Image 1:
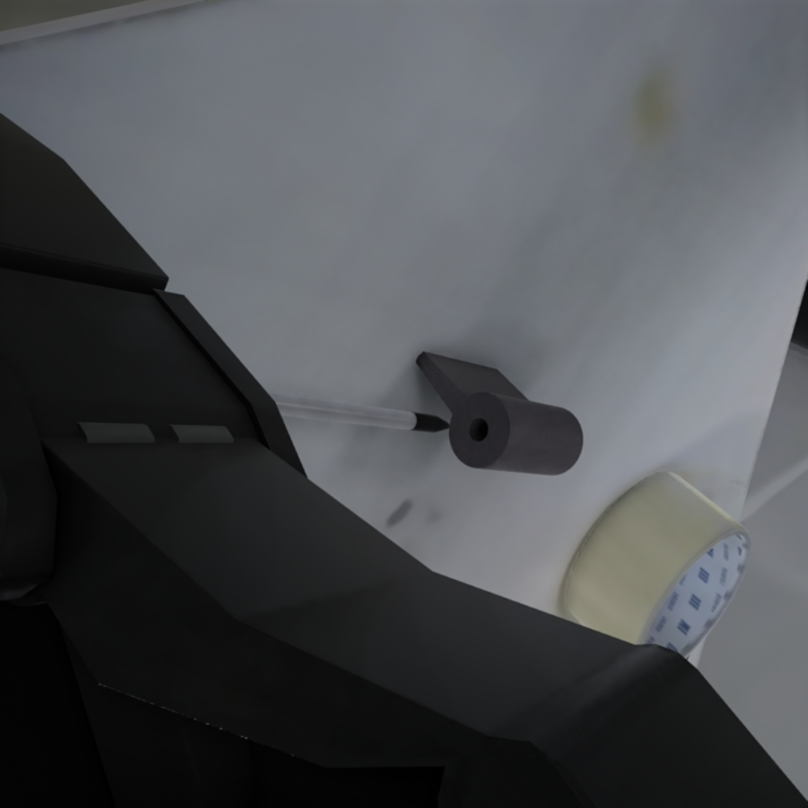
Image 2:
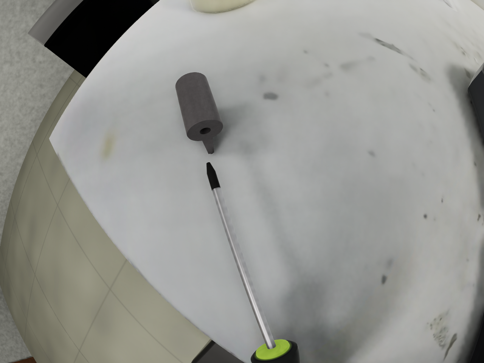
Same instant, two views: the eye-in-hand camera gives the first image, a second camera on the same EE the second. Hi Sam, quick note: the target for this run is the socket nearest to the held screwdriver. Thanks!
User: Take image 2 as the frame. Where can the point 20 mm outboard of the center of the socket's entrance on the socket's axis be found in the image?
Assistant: (214, 161)

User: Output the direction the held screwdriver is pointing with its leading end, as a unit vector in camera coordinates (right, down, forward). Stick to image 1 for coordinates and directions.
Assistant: [0.65, 0.10, 0.75]

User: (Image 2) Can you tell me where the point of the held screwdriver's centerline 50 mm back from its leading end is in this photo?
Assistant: (239, 258)

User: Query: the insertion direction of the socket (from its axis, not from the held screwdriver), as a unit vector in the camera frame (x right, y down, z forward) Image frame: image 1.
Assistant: [0.66, 0.11, 0.74]

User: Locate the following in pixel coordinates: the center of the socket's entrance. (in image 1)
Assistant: (478, 429)

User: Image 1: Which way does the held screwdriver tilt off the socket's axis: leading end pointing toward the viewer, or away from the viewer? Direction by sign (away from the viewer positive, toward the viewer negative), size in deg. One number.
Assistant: 1

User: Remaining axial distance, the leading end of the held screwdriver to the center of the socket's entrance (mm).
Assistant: 21.4 mm

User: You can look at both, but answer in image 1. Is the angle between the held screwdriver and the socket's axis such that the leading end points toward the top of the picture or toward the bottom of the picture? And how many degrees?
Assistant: up, 1°

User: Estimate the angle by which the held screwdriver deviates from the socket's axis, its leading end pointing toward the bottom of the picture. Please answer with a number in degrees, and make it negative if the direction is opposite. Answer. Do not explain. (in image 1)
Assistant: -1

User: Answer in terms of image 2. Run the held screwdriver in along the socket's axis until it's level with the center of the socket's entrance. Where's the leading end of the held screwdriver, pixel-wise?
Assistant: (198, 128)

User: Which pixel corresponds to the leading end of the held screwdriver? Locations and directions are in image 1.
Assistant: (447, 425)

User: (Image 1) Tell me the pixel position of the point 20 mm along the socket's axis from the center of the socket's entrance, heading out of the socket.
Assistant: (433, 423)

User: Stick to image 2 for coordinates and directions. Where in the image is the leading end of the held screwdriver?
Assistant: (208, 162)

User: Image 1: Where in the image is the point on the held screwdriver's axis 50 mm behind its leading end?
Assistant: (303, 407)

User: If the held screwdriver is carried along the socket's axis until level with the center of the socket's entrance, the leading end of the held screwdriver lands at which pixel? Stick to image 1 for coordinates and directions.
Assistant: (496, 432)

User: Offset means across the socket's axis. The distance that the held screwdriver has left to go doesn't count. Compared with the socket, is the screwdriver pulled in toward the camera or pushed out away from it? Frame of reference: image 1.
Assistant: Pulled in

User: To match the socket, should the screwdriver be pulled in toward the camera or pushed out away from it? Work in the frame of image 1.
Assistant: Pushed out

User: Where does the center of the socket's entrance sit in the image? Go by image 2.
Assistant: (205, 130)

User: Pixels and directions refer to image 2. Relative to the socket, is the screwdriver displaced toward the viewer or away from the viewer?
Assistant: Toward the viewer
